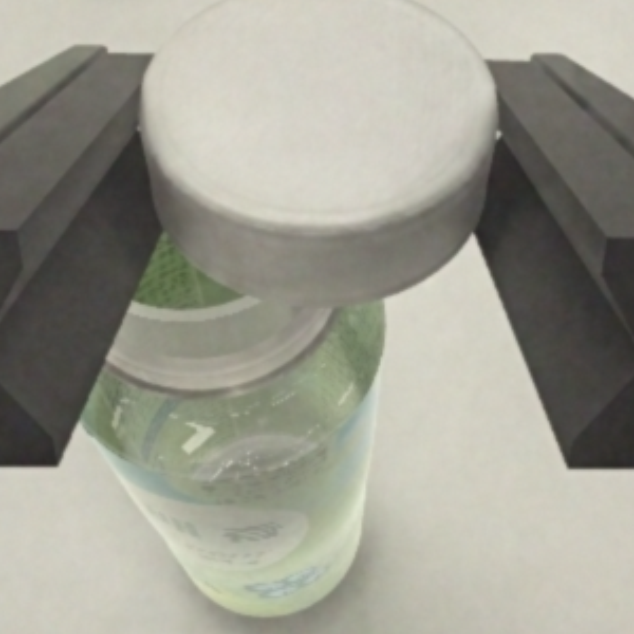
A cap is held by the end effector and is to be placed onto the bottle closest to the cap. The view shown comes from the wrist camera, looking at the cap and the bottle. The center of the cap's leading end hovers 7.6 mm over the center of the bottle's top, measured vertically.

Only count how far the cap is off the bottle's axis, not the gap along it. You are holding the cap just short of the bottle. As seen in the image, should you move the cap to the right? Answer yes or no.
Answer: No
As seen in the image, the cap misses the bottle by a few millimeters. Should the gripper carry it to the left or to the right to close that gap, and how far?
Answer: To the left, 16 mm
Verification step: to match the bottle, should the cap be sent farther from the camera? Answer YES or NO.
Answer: YES
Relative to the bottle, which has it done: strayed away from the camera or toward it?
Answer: toward
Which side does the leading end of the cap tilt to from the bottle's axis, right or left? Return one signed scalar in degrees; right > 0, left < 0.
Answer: -1
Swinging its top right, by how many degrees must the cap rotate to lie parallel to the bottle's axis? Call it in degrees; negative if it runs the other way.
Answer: -1
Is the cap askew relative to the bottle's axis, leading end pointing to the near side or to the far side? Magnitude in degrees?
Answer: Near side, 6°
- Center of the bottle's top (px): (191, 201)
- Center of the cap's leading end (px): (320, 170)
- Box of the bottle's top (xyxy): [54, 96, 325, 322]
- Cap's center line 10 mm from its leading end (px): (319, 109)
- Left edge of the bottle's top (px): (53, 217)
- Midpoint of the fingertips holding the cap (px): (320, 128)
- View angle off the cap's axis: 43°
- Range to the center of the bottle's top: 11.7 cm
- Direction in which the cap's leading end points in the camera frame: [-0.03, 0.52, 0.85]
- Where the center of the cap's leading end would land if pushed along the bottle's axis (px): (320, 205)
